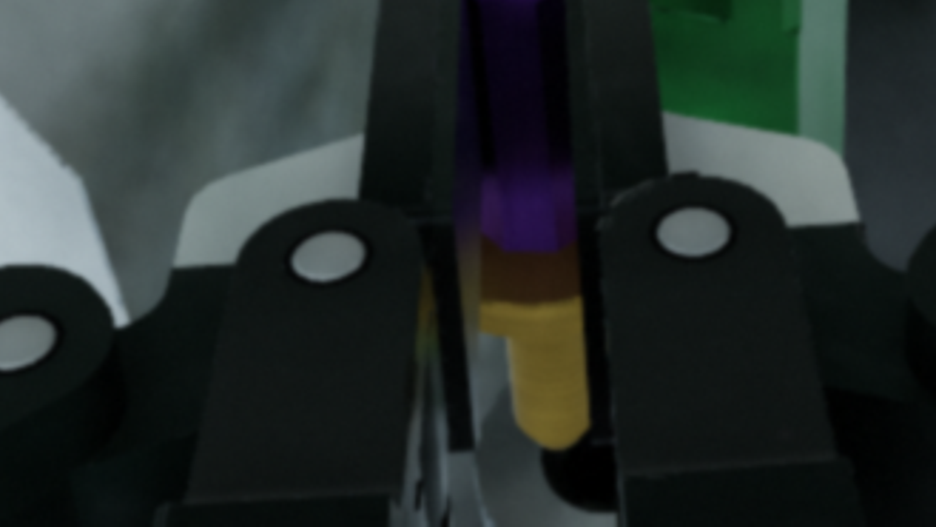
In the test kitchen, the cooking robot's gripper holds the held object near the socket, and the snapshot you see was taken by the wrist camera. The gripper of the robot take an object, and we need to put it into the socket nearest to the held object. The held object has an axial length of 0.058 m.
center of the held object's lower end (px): [557, 430]
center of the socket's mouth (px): [604, 454]
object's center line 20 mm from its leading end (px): [543, 274]
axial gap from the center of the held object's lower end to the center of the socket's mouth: 7.7 mm
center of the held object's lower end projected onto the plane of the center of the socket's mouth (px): [563, 474]
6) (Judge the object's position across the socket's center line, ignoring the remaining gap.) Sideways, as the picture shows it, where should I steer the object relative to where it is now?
Further right
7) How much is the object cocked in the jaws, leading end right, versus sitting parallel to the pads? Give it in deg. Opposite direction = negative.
0.5
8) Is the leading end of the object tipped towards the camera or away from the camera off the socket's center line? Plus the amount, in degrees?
10.1° towards
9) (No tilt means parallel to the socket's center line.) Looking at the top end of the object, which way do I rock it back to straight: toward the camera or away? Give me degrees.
Toward the camera, 10.1°
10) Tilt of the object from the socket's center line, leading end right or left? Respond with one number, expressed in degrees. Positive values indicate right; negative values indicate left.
-1.2
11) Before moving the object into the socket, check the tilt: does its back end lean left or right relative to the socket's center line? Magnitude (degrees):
1.2° right
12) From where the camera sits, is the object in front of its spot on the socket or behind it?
in front
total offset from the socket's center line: 4.5 mm
